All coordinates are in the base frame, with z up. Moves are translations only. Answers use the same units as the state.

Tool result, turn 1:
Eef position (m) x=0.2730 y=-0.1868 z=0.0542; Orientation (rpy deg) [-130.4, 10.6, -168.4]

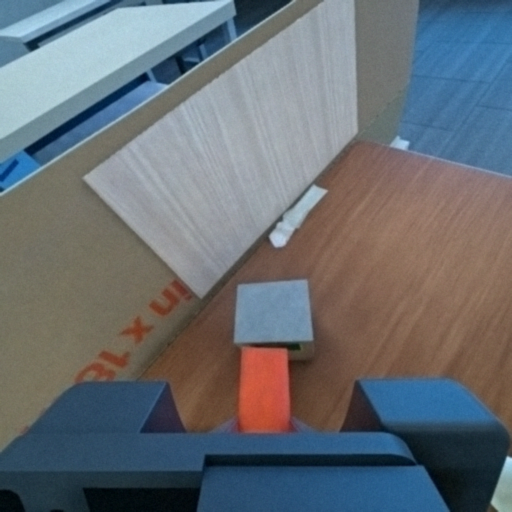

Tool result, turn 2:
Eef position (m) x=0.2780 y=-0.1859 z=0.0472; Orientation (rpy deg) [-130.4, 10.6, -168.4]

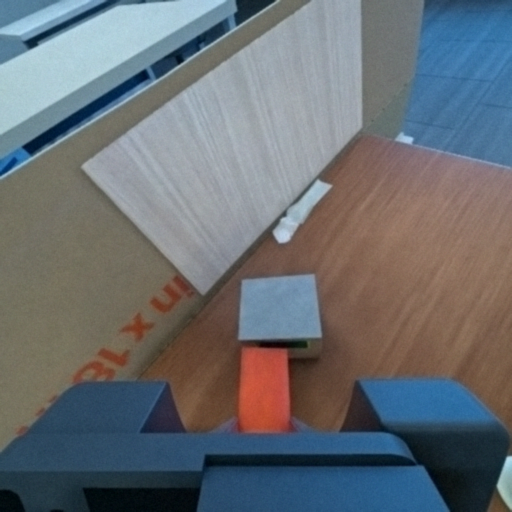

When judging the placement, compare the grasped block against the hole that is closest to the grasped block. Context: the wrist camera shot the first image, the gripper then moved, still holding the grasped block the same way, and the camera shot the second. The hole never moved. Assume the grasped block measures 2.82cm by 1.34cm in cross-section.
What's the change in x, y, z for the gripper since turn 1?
x=0.0050 y=0.0009 z=-0.0070
